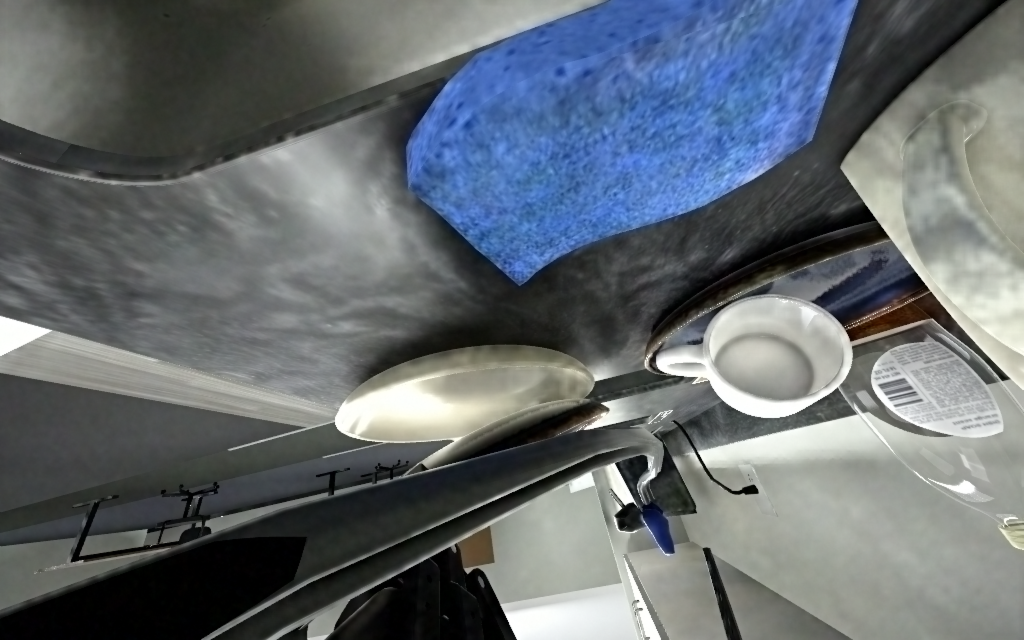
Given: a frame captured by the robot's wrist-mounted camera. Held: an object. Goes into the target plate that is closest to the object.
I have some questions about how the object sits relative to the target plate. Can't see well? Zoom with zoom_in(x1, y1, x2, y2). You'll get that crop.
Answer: zoom_in(210, 150, 700, 640)
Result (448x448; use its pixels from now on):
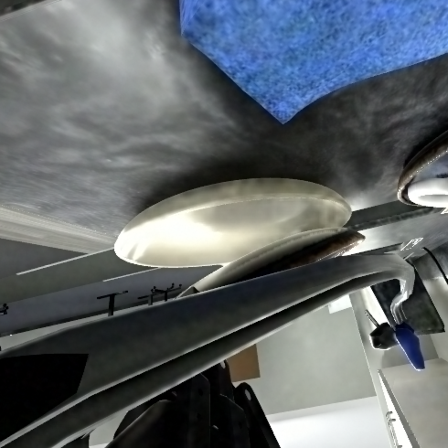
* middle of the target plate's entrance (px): (242, 240)
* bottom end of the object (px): (247, 271)
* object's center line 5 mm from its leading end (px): (249, 276)
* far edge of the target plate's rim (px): (244, 260)
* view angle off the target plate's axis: 77°
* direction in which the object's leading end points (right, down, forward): [-0.45, -0.78, 0.43]
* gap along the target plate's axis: 30.2 mm
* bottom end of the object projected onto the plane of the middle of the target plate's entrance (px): (243, 240)
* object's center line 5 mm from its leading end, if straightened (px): (248, 277)
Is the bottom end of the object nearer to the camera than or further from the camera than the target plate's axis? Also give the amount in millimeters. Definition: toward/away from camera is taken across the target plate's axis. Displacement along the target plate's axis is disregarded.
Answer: Can't tell exactly from this view: probably between 13.0 mm nearer and 5.0 mm further. I'd look again from closer, or from another side.
